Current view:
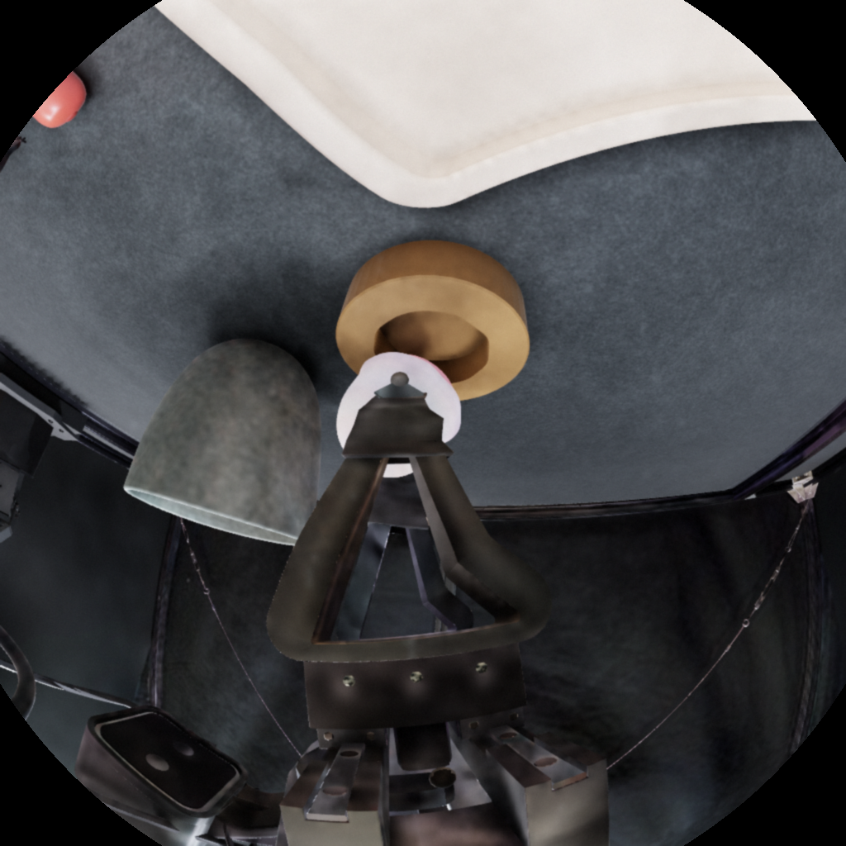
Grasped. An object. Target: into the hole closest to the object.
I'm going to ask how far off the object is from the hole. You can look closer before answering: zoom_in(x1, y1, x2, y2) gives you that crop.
zoom_in(270, 240, 520, 490)
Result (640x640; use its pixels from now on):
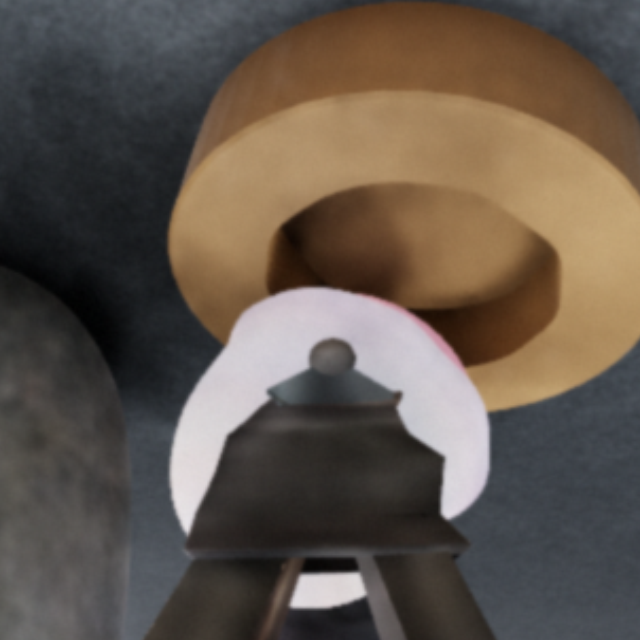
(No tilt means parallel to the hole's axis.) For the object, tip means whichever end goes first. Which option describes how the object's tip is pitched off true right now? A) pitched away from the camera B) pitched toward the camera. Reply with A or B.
A
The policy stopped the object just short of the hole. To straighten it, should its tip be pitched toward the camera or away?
Its tip should be pitched toward the camera.
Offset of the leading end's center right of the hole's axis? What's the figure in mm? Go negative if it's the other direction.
-3
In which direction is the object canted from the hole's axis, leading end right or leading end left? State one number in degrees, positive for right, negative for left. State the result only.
23
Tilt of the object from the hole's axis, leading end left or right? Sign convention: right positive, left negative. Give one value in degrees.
23
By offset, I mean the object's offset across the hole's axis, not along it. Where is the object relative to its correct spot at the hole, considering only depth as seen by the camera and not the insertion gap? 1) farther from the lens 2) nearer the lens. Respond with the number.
1
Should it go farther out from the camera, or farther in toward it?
Farther in toward the camera, 12 mm.
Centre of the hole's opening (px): [413, 289]
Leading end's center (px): [385, 369]
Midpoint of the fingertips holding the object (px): [324, 483]
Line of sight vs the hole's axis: 51 degrees
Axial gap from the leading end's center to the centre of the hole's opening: 8 mm
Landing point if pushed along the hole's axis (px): [390, 330]
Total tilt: 25 degrees
